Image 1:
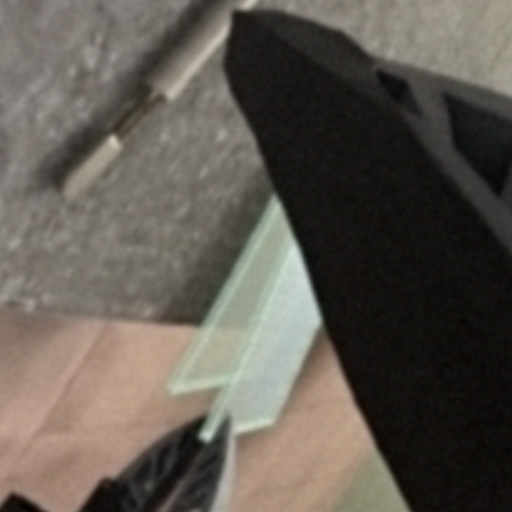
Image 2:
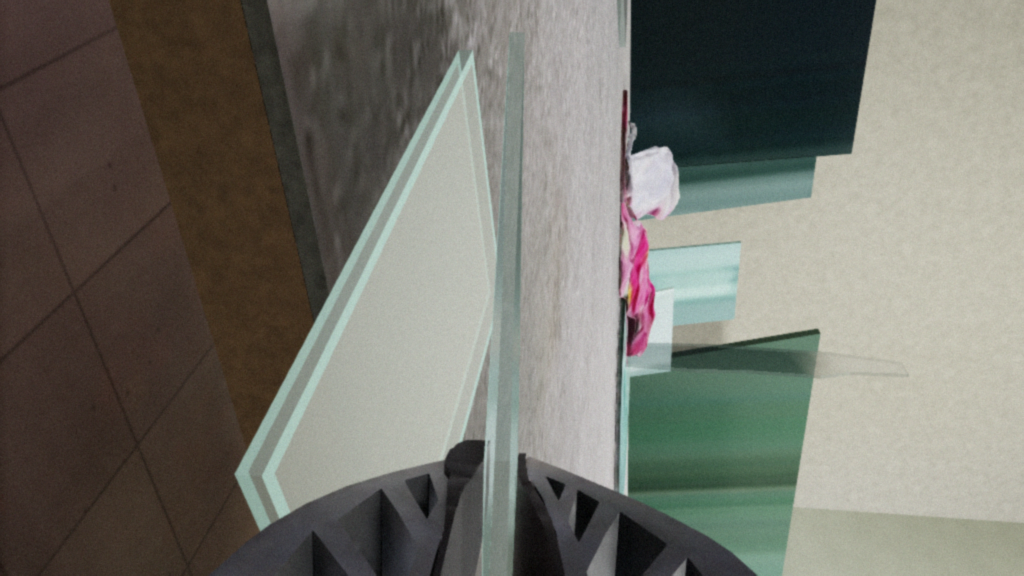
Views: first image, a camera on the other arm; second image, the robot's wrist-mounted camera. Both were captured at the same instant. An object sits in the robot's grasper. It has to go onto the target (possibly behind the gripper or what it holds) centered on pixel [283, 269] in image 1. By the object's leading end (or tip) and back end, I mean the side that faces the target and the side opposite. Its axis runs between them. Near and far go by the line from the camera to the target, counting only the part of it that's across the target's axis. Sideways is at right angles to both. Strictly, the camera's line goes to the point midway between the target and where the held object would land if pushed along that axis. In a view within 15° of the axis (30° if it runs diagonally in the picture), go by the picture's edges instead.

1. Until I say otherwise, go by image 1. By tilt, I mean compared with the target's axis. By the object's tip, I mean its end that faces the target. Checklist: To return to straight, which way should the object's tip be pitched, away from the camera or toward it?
The tip should be pitched 4° away from the camera.
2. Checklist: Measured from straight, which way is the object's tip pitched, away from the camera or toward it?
The tip is pitched 4° toward the camera.
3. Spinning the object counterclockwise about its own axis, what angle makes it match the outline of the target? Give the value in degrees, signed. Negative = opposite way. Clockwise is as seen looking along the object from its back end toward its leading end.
3
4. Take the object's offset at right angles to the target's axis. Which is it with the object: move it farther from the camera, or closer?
Move it farther from the camera, 5.4 mm.
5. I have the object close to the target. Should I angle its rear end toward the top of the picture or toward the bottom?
Bottom
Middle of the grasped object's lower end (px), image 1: (293, 300)
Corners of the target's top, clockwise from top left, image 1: (311, 136), (384, 146), (256, 380), (169, 394)
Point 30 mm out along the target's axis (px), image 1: (326, 297)
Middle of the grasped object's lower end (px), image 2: (496, 346)
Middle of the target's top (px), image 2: (433, 345)
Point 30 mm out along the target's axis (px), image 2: (558, 350)
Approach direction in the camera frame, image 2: [-0.98, -0.03, 0.17]
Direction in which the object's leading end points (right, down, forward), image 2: [-1.00, -0.03, 0.00]
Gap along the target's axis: 17.6 mm
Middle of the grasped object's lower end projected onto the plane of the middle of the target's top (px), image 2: (419, 343)
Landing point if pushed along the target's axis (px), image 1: (268, 283)
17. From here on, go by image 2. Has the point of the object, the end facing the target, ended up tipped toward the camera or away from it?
Toward the camera
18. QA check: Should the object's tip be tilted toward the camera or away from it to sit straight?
The tip should be tilted 10° away from the camera.
